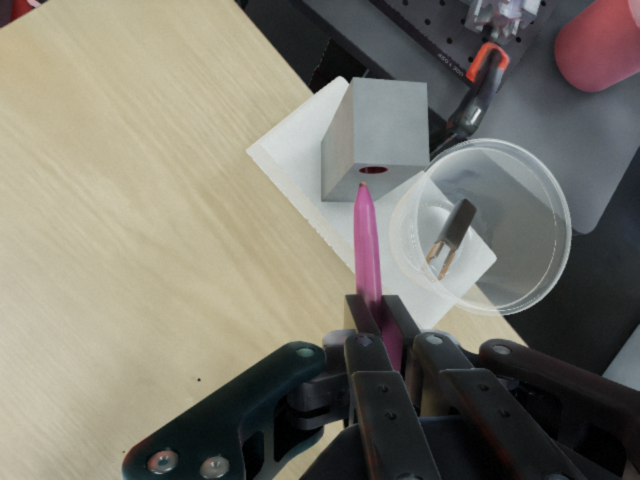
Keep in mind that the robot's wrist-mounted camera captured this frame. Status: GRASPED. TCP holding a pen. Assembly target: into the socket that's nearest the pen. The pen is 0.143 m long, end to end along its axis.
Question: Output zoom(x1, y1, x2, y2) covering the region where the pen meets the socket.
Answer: zoom(310, 130, 430, 250)
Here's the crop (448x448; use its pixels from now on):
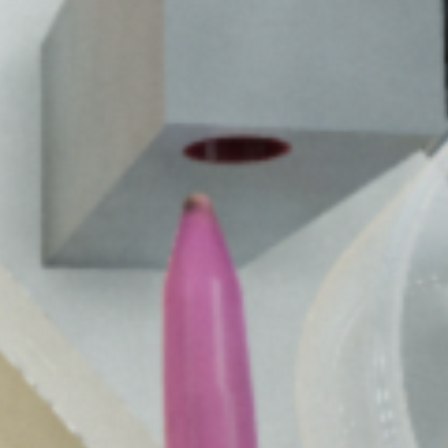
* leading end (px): (196, 195)
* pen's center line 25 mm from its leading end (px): (206, 379)
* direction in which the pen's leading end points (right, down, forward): [-0.01, -0.93, 0.36]
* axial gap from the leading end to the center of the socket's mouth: 5.7 mm
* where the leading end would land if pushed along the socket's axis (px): (195, 152)
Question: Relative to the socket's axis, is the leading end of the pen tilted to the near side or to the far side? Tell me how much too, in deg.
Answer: far side, 15°
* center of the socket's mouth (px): (236, 150)
